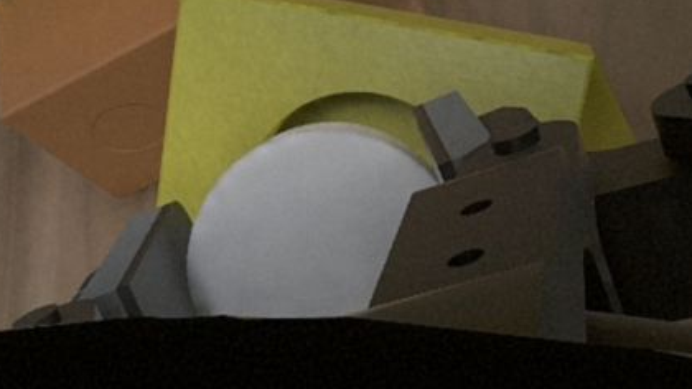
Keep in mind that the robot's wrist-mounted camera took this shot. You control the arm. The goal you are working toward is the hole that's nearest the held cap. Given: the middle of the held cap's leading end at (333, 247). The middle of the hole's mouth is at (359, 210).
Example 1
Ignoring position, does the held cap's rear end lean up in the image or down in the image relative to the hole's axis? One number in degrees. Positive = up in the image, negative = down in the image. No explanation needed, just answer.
7.7
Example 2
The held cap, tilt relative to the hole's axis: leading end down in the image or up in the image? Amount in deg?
Down, 7.7°
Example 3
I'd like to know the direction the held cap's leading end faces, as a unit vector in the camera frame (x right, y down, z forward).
[0.07, -0.11, 0.99]
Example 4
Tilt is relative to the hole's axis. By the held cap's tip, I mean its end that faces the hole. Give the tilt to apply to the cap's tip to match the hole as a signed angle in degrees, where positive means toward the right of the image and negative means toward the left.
+8.0°
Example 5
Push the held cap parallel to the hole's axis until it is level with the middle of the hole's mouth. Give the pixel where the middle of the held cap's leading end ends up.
(372, 188)
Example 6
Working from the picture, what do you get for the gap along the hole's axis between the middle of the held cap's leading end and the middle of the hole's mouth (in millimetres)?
35.5 mm
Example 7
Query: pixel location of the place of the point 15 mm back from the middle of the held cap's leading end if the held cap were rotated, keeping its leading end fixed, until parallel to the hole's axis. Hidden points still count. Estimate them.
(311, 280)
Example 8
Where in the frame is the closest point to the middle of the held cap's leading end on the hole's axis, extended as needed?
(318, 272)
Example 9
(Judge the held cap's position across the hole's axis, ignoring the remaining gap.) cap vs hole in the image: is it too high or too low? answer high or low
high
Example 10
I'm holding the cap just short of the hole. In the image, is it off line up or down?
up
